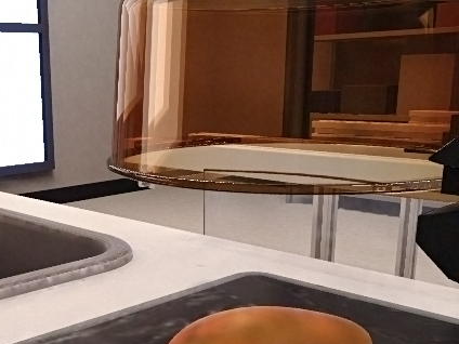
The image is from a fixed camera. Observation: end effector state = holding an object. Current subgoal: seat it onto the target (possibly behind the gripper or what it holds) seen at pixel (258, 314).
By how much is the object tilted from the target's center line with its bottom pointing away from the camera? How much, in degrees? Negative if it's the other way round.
+1
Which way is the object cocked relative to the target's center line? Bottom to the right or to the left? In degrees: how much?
0°
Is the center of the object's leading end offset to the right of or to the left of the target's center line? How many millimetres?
right, 5.5 mm
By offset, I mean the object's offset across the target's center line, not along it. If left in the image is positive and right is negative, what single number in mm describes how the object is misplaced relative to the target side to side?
-5.5 mm
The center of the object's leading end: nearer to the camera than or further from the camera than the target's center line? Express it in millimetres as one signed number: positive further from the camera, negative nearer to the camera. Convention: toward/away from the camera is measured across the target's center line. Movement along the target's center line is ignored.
+5.4
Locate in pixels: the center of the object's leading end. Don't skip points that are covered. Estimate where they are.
[289, 162]
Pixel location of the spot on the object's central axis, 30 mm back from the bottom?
[295, 25]
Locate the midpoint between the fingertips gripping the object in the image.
[441, 190]
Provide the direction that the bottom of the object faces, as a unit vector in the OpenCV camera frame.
[0.03, 0.96, 0.27]
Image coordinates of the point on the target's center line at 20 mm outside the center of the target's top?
[261, 233]
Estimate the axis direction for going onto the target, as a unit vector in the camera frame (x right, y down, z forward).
[0.02, 0.96, 0.26]
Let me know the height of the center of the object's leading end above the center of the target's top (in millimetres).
35.9 mm
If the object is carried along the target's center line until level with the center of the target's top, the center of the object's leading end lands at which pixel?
[282, 308]
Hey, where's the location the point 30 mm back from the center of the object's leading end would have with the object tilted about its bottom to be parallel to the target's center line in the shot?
[295, 26]
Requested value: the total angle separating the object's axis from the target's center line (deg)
1°
